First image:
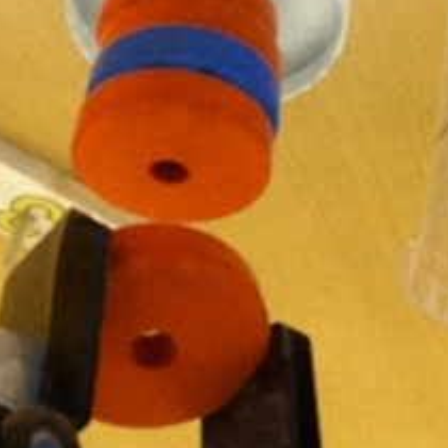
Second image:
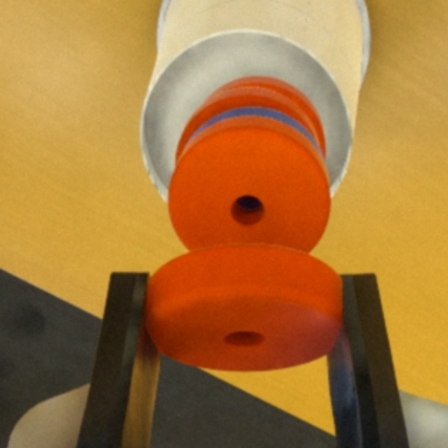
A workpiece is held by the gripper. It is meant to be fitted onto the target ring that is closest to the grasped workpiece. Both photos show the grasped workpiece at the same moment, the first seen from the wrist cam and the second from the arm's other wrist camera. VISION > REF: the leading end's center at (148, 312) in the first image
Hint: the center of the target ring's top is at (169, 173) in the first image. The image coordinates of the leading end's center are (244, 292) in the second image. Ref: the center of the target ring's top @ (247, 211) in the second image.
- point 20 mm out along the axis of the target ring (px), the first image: (155, 267)
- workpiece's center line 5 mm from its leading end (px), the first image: (151, 331)
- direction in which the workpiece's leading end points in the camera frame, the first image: [-0.10, -0.39, 0.91]
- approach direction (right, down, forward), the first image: [0.12, -0.74, 0.66]
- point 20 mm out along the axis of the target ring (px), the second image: (241, 257)
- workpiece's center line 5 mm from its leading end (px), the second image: (244, 316)
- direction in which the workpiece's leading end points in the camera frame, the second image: [0.02, -0.92, 0.40]
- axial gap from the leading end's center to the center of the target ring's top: 29.8 mm
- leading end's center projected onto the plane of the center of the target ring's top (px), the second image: (253, 218)
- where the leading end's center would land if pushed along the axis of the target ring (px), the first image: (168, 165)
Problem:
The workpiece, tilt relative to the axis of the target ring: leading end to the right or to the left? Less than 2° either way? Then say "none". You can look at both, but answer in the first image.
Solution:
left
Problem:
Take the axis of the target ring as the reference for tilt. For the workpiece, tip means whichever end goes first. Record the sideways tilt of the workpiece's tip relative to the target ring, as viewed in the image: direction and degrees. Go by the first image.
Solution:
Left, 11°
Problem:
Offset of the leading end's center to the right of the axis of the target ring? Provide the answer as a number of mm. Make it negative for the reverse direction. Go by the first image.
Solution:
-0.3
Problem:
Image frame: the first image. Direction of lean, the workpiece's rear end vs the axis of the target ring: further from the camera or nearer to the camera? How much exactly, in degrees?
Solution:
nearer, 26°
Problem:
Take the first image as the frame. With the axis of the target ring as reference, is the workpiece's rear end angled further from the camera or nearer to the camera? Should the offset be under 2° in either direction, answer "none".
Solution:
nearer
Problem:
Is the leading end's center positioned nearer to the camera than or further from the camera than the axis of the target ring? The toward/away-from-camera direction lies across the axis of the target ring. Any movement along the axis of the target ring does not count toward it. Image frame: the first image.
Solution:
nearer
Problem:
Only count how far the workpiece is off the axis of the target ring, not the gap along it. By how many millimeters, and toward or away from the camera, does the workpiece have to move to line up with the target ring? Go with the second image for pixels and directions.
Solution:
1.7 mm toward the camera.
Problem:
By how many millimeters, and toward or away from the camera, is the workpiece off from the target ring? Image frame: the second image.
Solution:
1.7 mm away from the camera.
